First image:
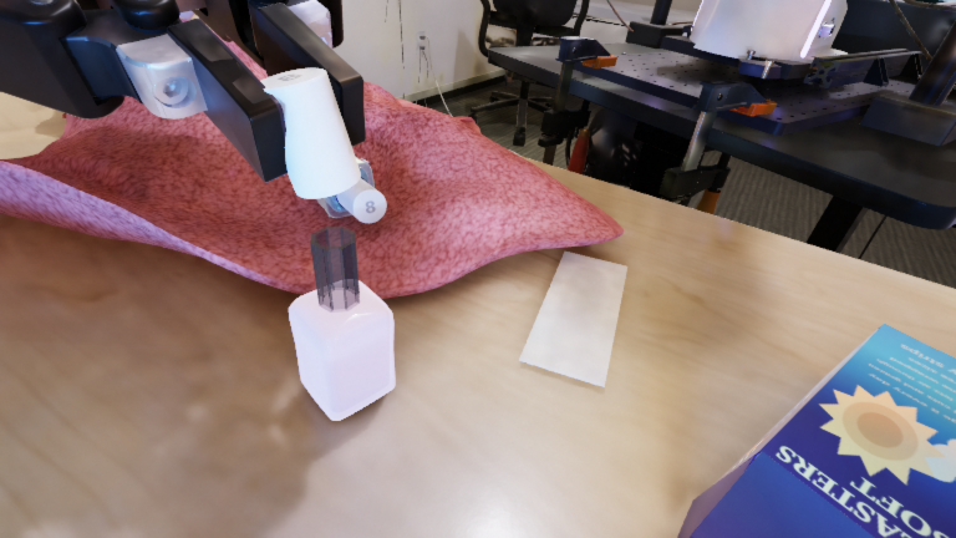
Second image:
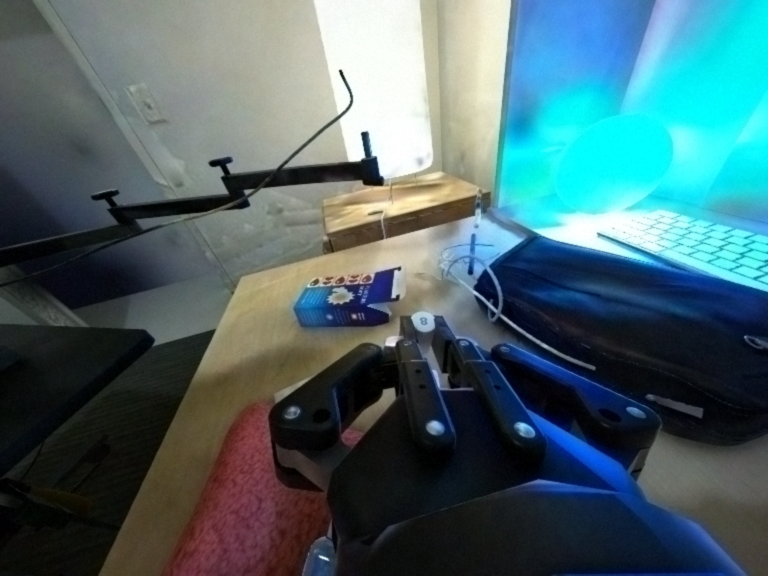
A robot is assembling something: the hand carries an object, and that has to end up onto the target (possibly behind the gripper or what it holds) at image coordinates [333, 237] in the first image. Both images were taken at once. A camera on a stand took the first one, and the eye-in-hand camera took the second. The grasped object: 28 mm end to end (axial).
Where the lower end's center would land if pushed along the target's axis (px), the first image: (334, 242)
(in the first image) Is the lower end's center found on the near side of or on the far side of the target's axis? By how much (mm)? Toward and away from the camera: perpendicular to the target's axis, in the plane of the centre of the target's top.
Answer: 2.7 mm to the near side
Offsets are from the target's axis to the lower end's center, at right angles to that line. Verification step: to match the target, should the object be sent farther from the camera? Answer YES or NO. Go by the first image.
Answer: YES
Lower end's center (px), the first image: (328, 183)
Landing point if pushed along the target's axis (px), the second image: (421, 360)
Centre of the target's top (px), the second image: (420, 363)
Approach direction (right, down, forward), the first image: [-0.09, 0.82, 0.57]
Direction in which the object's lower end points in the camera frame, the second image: [-0.02, 0.72, 0.70]
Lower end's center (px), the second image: (418, 344)
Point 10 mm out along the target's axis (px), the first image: (330, 207)
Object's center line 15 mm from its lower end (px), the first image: (308, 129)
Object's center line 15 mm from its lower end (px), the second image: (421, 332)
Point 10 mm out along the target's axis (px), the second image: (419, 355)
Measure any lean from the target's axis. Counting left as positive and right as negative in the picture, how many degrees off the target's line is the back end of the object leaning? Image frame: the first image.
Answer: 13°
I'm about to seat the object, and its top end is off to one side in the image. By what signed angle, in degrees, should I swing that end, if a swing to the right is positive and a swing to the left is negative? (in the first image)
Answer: 13°
